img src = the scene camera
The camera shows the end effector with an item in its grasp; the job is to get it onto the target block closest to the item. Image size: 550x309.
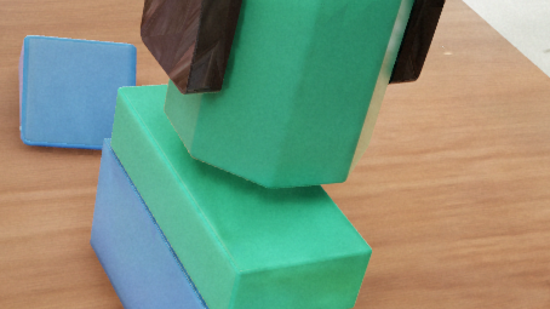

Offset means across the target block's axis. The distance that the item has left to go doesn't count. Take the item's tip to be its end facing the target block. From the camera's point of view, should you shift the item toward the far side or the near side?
The near side
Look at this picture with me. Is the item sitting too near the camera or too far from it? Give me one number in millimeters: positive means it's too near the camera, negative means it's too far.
-5.6 mm
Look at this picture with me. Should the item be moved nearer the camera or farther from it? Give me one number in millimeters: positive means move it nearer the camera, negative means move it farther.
+5.6 mm
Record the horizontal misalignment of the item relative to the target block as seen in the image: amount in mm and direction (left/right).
4.0 mm right
